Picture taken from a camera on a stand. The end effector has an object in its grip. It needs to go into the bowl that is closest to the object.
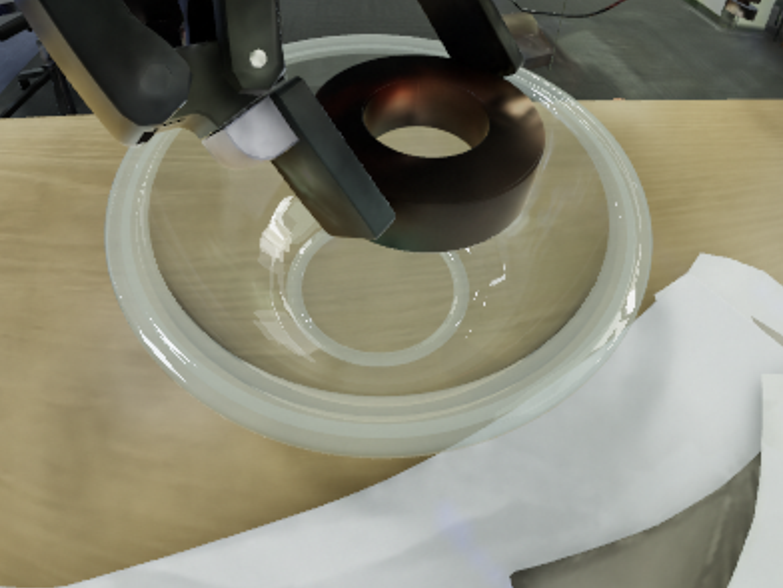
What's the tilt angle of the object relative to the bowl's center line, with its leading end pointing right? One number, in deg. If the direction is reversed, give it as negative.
0.2
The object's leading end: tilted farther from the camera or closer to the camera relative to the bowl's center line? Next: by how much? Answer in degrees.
1.4 deg farther
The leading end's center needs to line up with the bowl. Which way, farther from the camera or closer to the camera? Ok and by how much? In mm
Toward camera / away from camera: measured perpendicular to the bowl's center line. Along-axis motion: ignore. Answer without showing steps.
8.1 mm farther
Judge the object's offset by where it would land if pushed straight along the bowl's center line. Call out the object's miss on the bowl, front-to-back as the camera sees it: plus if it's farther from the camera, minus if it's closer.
-8.1 mm
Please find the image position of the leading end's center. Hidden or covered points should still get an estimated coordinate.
[421, 164]
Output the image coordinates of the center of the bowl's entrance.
[380, 153]
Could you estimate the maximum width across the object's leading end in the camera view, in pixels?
221
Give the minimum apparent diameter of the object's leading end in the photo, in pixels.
154
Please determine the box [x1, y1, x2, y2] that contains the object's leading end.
[310, 99, 530, 255]
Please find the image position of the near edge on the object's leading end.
[420, 255]
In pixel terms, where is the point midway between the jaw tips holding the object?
[450, 156]
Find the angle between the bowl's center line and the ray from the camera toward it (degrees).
49.3
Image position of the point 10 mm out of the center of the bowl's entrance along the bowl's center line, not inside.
[381, 128]
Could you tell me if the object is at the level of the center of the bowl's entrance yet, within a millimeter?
No
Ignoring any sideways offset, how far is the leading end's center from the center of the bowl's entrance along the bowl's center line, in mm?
4.1 mm
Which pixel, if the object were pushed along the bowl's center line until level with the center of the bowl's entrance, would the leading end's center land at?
[420, 174]
